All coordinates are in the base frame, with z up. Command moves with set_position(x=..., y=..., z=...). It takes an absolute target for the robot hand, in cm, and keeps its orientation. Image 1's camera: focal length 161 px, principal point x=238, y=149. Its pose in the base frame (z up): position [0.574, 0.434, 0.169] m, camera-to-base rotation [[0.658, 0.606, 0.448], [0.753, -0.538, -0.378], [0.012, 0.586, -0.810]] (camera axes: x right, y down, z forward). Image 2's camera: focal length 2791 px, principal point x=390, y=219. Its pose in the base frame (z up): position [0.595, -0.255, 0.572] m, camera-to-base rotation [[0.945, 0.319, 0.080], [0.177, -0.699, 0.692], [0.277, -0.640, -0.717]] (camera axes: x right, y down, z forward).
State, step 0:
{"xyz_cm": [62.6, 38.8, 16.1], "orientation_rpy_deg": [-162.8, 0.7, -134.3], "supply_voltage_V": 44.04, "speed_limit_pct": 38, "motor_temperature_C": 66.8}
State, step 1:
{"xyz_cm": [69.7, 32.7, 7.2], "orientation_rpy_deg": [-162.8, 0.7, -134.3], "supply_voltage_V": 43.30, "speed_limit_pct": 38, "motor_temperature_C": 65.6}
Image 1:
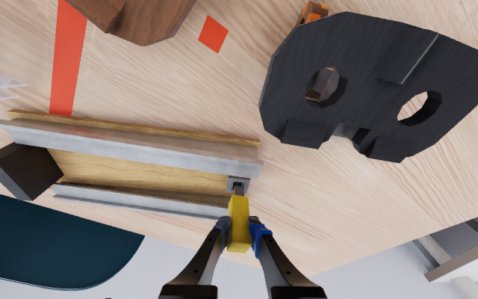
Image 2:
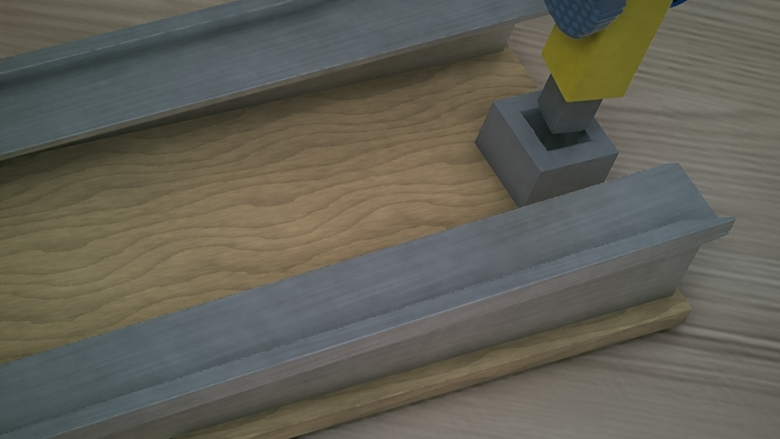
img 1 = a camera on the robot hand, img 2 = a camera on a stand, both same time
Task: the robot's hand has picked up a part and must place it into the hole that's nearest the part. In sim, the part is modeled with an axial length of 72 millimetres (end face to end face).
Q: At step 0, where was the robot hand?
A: [62.6, 38.8, 16.1]

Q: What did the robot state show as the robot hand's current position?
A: [69.7, 32.7, 7.2]

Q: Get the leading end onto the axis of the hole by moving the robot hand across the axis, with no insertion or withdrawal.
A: set_position(x=69.7, y=32.7, z=7.2)

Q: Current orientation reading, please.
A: [-162.8, 0.7, -134.3]
